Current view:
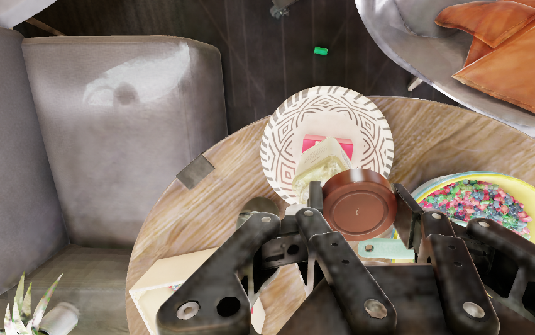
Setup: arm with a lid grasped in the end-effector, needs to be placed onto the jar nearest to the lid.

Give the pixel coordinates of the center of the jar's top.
(326, 205)
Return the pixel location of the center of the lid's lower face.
(355, 199)
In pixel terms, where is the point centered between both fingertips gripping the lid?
(353, 196)
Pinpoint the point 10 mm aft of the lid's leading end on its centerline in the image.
(357, 210)
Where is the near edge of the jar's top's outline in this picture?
(323, 179)
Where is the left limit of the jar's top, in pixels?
(298, 207)
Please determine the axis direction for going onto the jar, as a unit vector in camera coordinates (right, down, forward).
[0.05, -0.26, 0.96]
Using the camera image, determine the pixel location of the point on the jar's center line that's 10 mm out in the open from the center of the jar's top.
(326, 212)
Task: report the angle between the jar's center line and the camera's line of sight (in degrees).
26
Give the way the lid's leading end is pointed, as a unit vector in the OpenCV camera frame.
[-0.01, -0.50, 0.87]
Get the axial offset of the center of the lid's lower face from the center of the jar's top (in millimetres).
20
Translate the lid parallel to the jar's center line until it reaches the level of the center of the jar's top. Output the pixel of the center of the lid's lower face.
(352, 186)
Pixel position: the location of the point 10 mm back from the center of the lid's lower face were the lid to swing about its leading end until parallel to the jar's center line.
(357, 207)
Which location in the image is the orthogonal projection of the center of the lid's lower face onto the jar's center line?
(326, 219)
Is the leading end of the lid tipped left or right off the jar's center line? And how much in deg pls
2 degrees left
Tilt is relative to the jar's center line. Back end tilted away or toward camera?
away
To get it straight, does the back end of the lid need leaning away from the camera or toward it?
Toward the camera
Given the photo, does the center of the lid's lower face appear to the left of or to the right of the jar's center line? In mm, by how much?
19 mm right
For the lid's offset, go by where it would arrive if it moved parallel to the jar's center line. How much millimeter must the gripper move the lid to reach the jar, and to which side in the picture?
19 mm to the left
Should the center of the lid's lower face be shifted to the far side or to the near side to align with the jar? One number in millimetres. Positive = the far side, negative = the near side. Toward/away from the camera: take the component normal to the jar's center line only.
+12
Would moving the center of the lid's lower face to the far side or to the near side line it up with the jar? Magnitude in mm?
12 mm to the far side
